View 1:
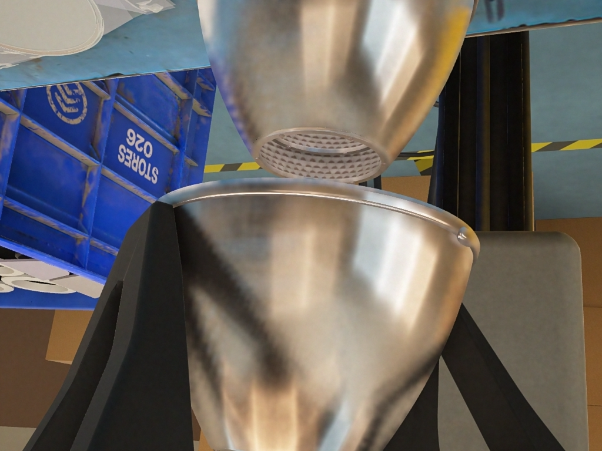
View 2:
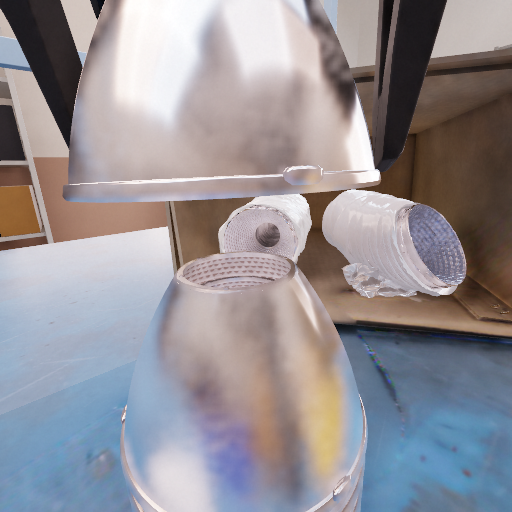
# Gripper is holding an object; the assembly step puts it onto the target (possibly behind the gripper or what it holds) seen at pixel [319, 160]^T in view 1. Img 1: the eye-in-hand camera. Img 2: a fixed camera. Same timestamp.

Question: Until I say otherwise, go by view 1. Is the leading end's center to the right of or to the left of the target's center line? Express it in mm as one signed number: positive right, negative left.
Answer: -0.3
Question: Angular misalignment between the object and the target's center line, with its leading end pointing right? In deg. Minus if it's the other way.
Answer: 0
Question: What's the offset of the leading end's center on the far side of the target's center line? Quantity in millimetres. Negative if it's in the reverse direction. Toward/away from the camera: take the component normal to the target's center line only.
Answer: -2.8
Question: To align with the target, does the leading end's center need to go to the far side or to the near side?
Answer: Far side
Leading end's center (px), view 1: (311, 240)
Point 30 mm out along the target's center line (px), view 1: (308, 286)
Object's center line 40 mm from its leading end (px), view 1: (293, 431)
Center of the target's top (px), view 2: (237, 266)
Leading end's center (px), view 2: (229, 188)
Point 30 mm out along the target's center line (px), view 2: (230, 147)
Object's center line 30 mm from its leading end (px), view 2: (219, 52)
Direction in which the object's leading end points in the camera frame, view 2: [0.05, 0.96, 0.27]
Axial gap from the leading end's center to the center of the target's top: 20.4 mm
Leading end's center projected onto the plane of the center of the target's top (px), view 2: (233, 263)
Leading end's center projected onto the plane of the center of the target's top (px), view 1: (318, 155)
